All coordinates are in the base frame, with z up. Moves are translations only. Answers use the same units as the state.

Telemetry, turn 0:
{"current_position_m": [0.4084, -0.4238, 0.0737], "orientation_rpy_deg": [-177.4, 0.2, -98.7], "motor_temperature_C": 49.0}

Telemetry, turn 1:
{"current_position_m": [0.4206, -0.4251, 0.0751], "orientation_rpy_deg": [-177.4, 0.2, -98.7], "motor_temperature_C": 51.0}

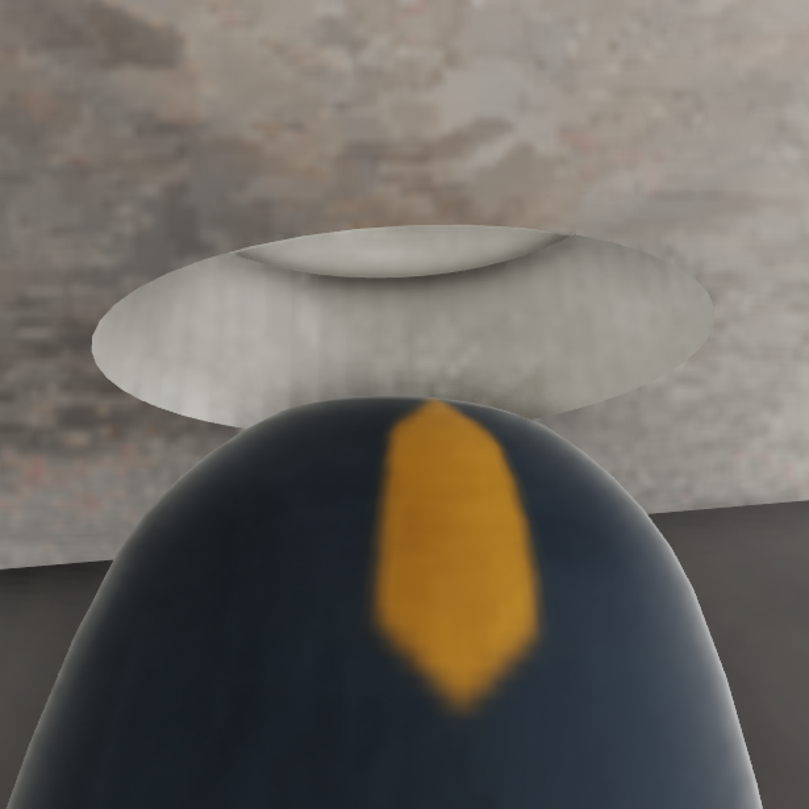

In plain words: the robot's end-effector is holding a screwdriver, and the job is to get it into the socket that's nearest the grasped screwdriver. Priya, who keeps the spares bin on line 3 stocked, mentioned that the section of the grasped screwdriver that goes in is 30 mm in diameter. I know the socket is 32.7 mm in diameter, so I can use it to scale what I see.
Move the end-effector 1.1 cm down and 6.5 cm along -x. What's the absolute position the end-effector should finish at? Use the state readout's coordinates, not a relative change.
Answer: [0.3556, -0.4251, 0.0641]
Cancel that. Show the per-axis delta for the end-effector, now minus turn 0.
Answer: [0.0122, -0.0013, 0.0014]
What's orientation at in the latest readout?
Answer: [-177.4, 0.2, -98.7]
